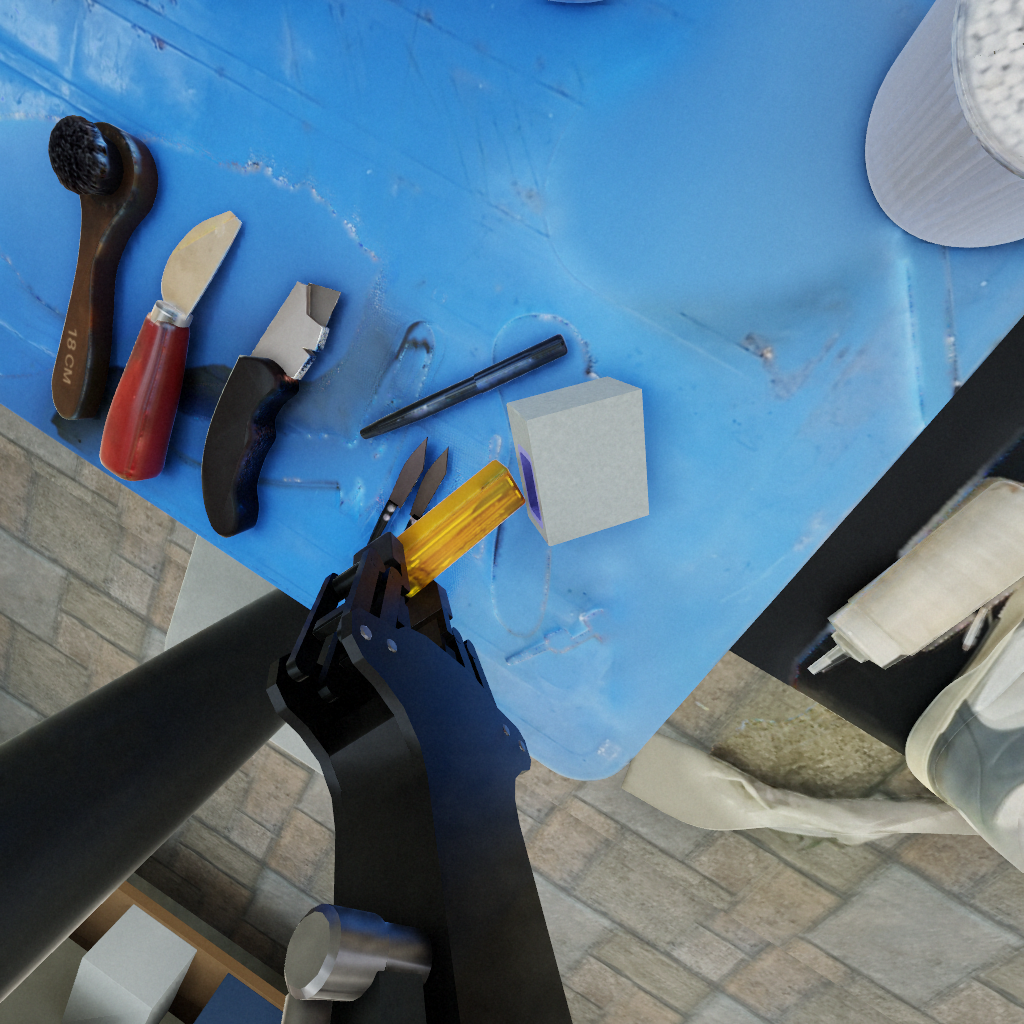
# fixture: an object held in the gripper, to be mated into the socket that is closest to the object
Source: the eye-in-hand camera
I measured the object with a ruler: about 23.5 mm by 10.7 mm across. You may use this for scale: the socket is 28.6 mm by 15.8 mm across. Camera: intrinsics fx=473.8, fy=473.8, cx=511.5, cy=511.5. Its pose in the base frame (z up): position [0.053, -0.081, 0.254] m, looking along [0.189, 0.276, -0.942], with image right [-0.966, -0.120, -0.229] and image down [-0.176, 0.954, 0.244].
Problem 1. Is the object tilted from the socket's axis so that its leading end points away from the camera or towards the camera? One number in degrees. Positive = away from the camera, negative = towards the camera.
1

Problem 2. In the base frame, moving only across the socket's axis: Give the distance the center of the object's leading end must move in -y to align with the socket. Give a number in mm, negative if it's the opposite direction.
-4.4

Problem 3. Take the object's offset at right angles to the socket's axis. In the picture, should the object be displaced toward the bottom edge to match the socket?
Yes

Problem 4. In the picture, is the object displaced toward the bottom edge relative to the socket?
No

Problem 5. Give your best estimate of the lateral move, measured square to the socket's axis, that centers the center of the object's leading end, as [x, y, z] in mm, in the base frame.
[-2.1, 4.4, 0.5]

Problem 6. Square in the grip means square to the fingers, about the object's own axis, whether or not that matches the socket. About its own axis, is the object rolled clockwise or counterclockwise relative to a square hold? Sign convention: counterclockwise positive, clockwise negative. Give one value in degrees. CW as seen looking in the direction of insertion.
-8

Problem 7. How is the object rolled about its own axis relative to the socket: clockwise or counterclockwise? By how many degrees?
13 degrees clockwise

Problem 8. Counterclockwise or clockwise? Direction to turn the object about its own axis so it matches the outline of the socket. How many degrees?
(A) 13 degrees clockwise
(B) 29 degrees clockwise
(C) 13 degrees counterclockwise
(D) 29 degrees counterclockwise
C

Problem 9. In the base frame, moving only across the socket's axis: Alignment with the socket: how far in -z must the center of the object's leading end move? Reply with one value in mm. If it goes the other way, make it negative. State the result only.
-0.5

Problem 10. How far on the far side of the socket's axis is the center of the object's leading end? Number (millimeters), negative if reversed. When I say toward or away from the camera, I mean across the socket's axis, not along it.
-0.1

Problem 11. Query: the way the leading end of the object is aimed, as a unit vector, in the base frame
[-0.60, -0.66, -0.46]

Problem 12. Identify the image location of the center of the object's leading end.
(512, 480)

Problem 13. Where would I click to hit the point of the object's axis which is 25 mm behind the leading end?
(466, 517)

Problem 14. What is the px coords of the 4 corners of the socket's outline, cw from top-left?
(519, 450), (530, 462), (541, 522), (530, 508)

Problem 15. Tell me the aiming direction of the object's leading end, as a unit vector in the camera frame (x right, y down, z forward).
[0.76, -0.63, 0.14]

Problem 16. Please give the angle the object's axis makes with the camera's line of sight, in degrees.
79

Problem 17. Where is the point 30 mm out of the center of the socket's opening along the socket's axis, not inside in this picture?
(463, 506)

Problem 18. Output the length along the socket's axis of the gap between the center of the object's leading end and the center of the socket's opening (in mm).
7.0

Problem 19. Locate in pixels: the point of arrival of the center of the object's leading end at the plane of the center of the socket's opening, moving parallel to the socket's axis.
(527, 475)

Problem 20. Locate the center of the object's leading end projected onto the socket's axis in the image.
(515, 491)

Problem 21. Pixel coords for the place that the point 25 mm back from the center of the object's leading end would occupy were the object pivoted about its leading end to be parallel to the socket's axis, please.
(455, 496)
